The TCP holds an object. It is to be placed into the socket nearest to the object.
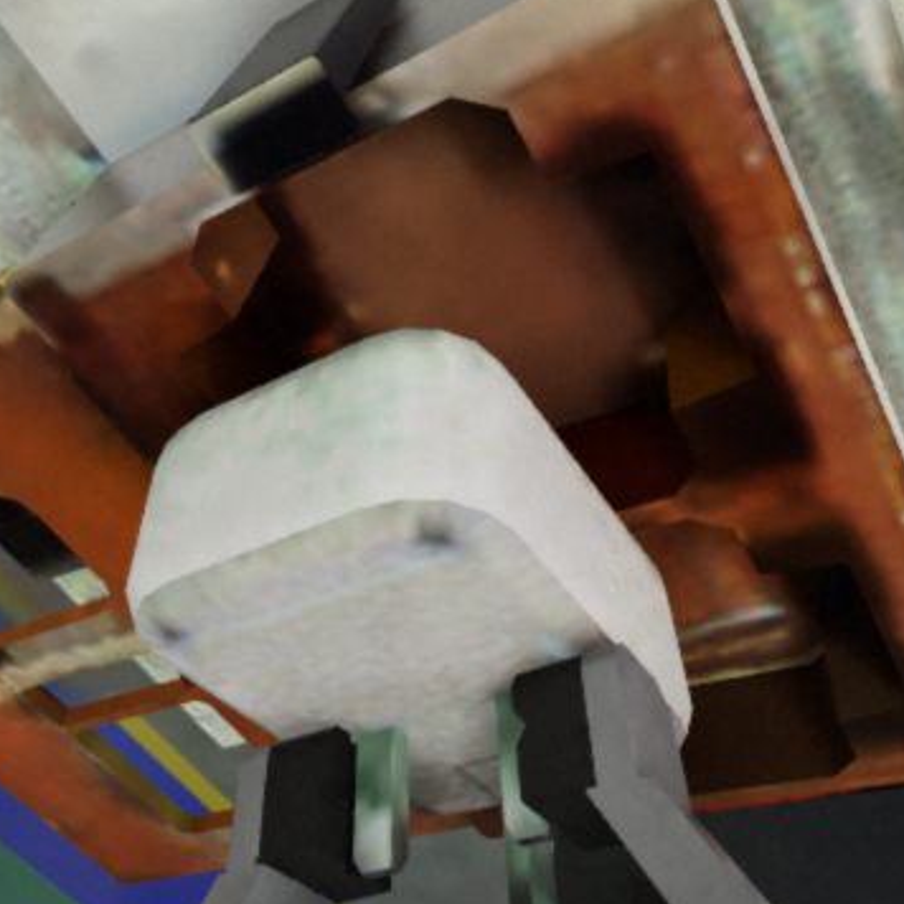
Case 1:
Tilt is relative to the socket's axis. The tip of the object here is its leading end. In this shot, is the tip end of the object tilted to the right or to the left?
It's tilted to the left.
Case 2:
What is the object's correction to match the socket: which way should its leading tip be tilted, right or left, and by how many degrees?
Right, 11 degrees
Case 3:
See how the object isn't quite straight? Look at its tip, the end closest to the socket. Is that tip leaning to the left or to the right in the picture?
Left
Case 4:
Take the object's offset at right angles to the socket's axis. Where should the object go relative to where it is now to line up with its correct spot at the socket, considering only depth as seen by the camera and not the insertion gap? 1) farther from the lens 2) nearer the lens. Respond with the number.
2
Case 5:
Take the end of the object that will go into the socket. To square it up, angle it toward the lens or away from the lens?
Away from the lens
